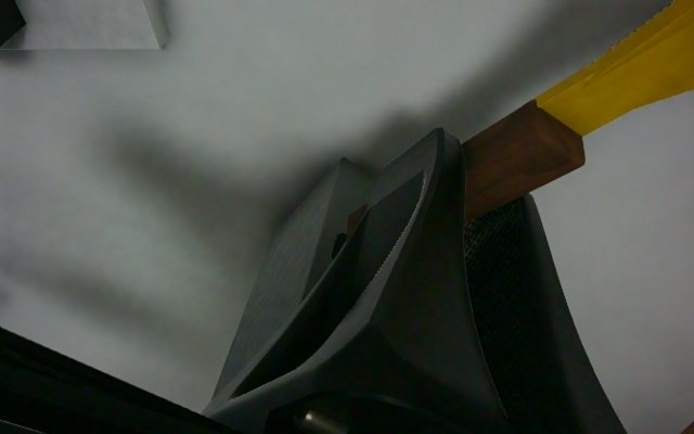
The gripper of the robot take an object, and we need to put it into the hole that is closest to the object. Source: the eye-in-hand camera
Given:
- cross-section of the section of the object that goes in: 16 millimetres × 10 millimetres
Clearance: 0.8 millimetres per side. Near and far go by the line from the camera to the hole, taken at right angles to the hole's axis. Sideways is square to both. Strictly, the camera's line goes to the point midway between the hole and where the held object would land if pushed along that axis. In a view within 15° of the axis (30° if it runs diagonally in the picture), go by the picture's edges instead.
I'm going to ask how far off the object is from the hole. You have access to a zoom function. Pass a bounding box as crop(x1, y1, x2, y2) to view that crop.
crop(280, 90, 540, 350)
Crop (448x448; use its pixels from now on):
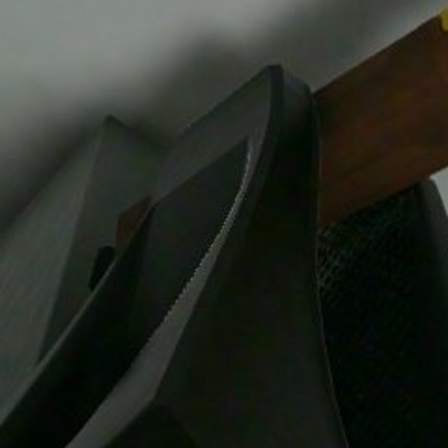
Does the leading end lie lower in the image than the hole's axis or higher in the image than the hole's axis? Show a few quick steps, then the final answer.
Leading end at (151, 256), hole at (139, 292)
Gap along the axis ≈ 6.7 mm
Pushed straight in, it lands at (128, 276)
Its miss has a component of 19.3 px toward the top of the picture
Scale that way ≈ 6.22 px/mm
Offset = 19.3 / 6.22 = 3.1 mm
Final answer: Higher
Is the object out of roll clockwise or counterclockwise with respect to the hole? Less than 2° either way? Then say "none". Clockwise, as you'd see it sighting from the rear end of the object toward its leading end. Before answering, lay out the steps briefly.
Across its leading end, its midline runs from (149, 284) to (153, 228)
Matched to the hole, that would run from (143, 281) to (158, 231)
So it's rolled about 12° counterclockwise
Final answer: Counterclockwise
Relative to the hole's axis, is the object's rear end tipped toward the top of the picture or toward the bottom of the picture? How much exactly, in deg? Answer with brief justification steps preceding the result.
Leading end at (151, 256)
50 mm back along its center line: (404, 116)
If it were straight, that would be at (372, 57)
The difference has a component of 64.8 px toward the bottom of the picture
At about 8.14 px/mm, that's 64.8 / 8.14 = 8.0 mm
Its rear end leans asin(8.0 / 50) = 9° that way, so its leading end points toward the top of the picture
Final answer: Down, 9°
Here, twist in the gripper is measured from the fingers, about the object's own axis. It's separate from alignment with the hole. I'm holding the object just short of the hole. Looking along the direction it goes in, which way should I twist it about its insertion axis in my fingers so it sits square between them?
Clockwise
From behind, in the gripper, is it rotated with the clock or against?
against
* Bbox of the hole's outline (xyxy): [86, 240, 188, 345]
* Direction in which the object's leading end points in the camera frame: [-0.59, 0.37, 0.71]
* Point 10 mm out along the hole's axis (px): (174, 262)
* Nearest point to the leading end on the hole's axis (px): (162, 272)
